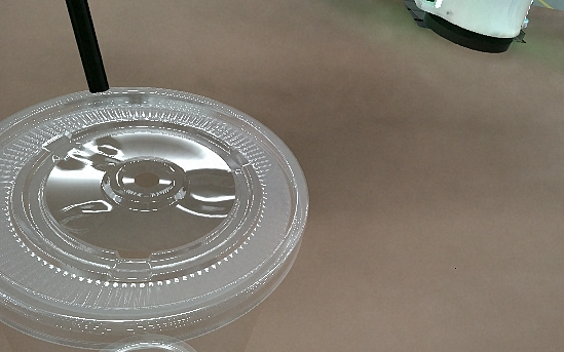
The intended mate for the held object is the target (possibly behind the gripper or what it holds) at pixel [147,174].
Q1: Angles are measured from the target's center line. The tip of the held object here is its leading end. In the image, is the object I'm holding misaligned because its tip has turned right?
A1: Yes
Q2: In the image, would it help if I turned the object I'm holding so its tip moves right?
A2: No
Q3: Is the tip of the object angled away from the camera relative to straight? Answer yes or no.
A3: no
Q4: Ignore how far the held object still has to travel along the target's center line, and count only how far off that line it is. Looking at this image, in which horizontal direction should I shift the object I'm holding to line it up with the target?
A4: To the right.
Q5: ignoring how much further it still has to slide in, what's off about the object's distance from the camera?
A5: it's too far
